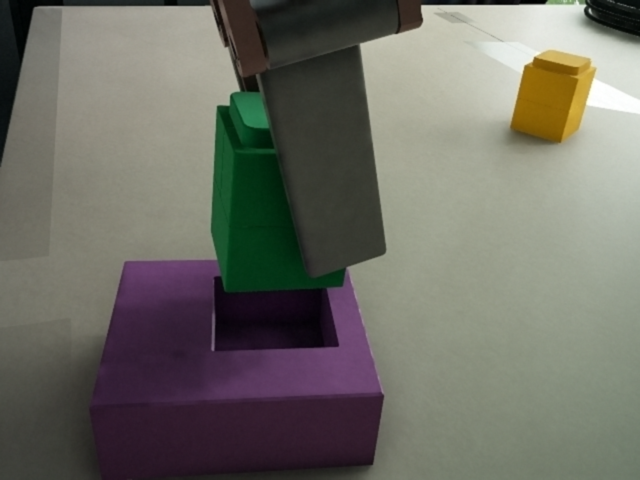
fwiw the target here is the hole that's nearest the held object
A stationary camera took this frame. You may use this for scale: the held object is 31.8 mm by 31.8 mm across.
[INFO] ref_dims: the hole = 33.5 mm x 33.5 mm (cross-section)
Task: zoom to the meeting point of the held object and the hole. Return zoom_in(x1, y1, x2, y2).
zoom_in(110, 180, 380, 450)
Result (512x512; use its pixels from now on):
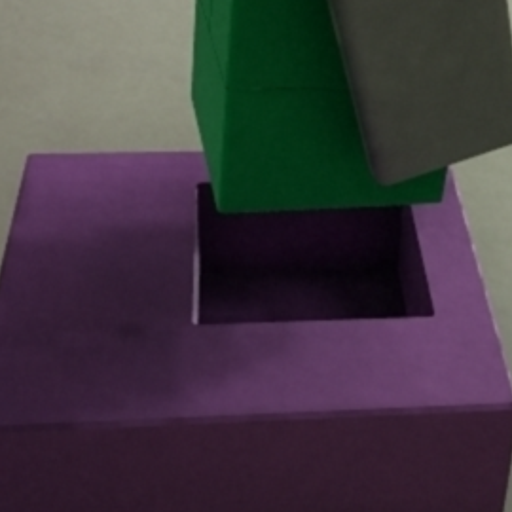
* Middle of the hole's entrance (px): [308, 245]
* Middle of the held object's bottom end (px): [310, 147]
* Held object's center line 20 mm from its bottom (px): [323, 26]
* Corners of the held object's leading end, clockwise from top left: [190, 95], [387, 91], [443, 203], [217, 214]
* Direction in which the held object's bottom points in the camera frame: [-0.13, 0.86, 0.50]
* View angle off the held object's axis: 58.2°
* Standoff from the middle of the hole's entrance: 13.4 mm
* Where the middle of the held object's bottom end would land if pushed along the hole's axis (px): [308, 219]

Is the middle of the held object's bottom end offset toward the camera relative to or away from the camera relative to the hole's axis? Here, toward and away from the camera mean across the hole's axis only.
Away

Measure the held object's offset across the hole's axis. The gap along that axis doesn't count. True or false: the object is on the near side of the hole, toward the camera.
False

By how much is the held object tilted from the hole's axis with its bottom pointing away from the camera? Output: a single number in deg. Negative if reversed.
-1.6

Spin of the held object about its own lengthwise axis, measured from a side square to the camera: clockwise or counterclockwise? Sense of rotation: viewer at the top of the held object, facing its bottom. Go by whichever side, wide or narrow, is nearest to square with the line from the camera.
Counterclockwise

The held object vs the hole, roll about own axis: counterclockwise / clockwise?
Counterclockwise

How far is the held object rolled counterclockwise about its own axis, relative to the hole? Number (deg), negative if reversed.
7.8
